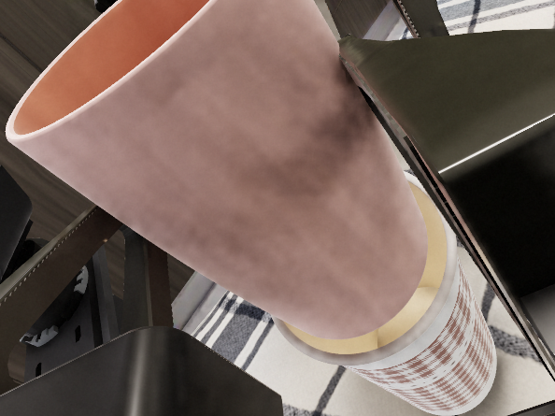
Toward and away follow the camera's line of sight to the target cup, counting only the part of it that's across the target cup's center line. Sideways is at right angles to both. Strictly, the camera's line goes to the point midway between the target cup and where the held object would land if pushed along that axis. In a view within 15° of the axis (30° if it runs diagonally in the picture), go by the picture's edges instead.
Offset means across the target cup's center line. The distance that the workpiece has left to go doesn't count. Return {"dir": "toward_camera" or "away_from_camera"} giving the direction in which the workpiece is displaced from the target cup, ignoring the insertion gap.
{"dir": "toward_camera"}

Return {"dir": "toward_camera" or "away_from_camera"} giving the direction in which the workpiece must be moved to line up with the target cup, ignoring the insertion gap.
{"dir": "away_from_camera"}

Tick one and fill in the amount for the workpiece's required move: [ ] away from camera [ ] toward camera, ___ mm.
Away from camera, 3 mm
